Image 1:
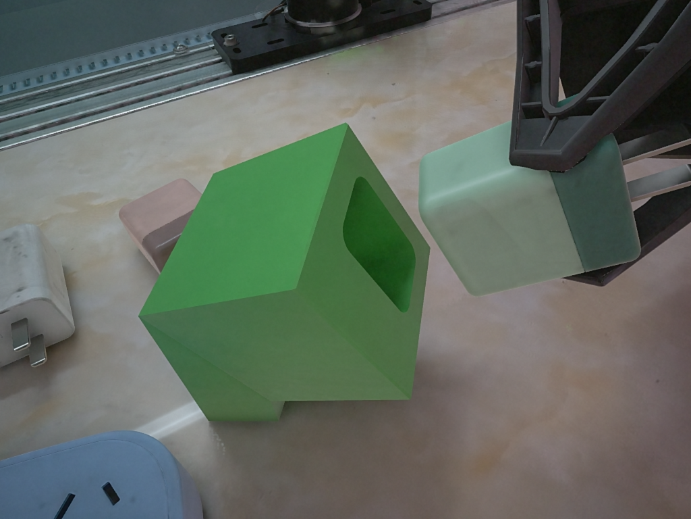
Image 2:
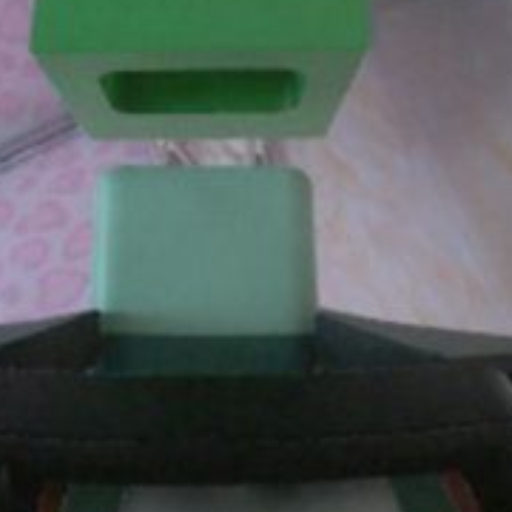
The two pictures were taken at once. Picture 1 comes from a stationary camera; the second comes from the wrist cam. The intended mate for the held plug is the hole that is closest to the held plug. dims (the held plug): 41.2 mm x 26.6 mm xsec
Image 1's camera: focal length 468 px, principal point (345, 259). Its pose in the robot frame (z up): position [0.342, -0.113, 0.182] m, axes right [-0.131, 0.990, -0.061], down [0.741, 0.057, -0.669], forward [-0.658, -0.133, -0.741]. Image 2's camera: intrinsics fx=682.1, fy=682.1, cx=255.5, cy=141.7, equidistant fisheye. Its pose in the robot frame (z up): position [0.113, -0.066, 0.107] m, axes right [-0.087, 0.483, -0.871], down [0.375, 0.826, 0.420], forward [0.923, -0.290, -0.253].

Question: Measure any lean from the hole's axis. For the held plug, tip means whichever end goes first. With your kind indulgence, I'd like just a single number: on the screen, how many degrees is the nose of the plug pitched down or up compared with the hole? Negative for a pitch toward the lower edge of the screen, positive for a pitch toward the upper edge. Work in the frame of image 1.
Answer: -5°

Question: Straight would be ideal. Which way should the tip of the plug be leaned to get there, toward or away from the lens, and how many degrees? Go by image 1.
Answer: Away from the lens, 5°

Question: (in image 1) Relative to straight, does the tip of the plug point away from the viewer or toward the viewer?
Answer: toward

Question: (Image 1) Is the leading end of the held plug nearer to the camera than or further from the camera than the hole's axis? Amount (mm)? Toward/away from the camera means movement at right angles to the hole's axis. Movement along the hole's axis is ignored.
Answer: Further, 1 mm

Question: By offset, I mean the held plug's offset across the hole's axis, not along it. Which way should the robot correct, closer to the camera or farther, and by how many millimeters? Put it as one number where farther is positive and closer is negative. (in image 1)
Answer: -1 mm
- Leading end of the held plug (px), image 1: (444, 230)
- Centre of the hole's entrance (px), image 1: (383, 246)
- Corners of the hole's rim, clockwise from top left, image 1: (358, 168), (417, 252), (407, 319), (339, 239)
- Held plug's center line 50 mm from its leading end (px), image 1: (639, 169)
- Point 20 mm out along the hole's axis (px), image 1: (444, 234)
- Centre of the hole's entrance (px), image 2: (203, 93)
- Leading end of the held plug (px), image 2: (204, 184)
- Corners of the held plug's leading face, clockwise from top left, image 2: (96, 160), (312, 162), (295, 203), (113, 202)
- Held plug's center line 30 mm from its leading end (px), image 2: (204, 333)
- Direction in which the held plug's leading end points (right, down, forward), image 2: [-0.02, -0.92, 0.38]
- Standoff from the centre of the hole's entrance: 20 mm
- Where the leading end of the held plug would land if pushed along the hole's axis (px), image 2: (203, 90)
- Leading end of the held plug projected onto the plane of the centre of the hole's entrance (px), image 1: (384, 243)

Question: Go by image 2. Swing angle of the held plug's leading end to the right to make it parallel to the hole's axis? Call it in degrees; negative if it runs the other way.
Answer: -1
